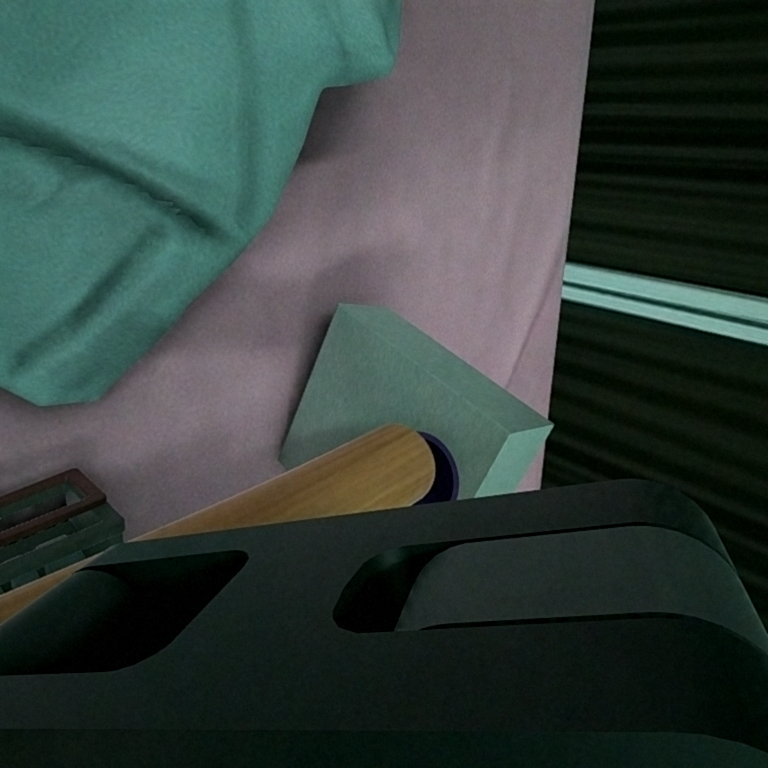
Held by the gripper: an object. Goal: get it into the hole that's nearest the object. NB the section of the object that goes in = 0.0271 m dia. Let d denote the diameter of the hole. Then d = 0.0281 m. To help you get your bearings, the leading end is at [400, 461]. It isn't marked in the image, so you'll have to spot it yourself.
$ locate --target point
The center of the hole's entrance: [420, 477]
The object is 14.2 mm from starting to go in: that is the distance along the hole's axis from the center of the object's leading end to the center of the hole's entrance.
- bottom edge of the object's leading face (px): [414, 499]
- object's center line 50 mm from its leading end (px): [306, 516]
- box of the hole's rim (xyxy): [390, 437, 453, 516]
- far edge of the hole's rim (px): [391, 484]
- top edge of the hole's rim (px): [410, 438]
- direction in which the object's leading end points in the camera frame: [0.52, -0.18, 0.84]
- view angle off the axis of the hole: 39°
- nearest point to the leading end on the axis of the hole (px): [394, 484]
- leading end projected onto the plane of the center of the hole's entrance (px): [426, 456]

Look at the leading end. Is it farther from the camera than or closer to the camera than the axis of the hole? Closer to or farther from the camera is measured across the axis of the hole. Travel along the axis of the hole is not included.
closer

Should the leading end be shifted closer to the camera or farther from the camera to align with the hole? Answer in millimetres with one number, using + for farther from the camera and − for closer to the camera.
5.1

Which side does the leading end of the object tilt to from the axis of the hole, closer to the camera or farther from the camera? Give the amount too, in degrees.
farther, 7°

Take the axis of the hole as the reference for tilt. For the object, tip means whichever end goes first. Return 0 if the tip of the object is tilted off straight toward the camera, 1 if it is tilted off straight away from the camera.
1

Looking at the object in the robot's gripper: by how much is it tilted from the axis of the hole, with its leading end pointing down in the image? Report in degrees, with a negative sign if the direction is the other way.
-10

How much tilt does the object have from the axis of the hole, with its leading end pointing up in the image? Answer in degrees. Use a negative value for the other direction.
10
